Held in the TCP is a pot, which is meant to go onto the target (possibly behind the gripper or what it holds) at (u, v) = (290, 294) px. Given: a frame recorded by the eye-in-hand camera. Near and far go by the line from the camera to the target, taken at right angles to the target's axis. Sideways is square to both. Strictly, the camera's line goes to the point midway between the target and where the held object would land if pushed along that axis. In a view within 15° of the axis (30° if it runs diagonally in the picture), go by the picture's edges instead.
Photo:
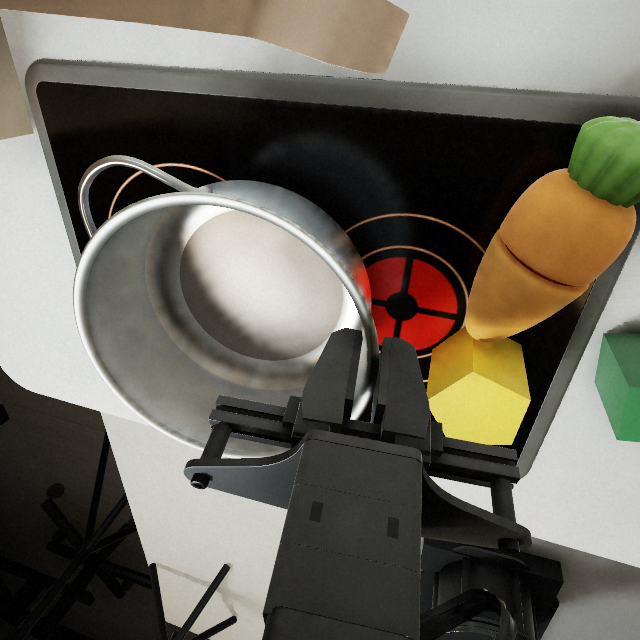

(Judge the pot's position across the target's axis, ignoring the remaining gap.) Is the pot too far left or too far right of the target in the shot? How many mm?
Left, 13 mm
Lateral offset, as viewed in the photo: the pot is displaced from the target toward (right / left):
Left
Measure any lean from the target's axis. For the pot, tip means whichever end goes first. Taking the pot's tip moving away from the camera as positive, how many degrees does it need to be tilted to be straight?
-5°
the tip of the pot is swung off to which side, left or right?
left
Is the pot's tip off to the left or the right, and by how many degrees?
The left, 5°
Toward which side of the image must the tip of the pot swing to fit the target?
Right
